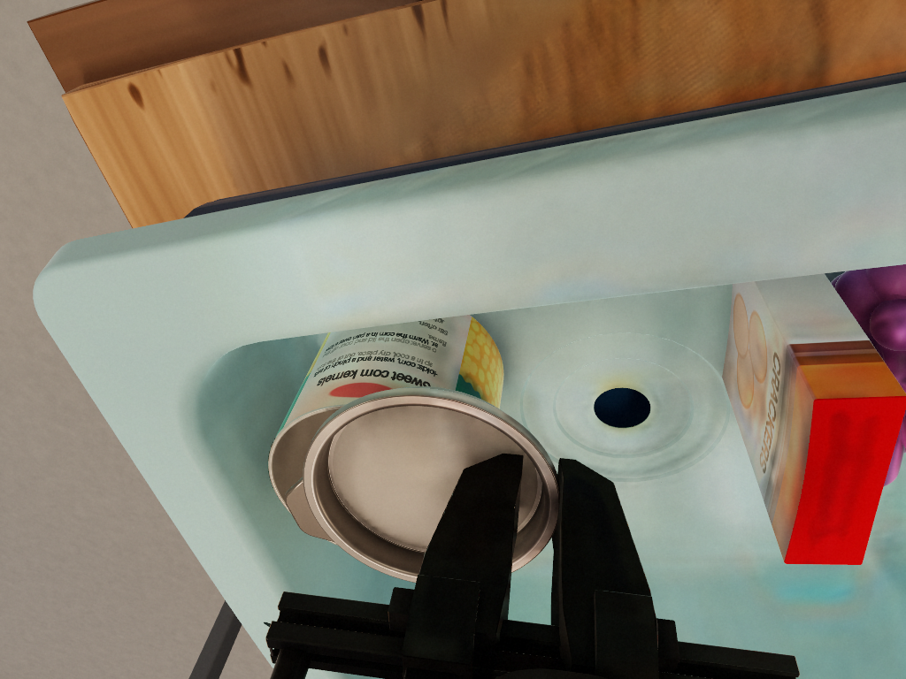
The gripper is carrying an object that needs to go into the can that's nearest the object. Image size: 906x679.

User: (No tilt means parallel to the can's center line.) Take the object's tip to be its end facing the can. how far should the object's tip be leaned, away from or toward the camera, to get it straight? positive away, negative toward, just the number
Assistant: -4.6°
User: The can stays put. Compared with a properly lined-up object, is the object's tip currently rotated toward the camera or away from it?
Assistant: The tip is rotated 4.6° away from the camera.
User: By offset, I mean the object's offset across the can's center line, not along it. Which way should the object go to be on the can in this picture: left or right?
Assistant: left
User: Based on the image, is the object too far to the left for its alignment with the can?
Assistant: No
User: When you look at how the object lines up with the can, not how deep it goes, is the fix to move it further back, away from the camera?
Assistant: Yes
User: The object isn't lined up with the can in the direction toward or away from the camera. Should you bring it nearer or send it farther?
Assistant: Farther
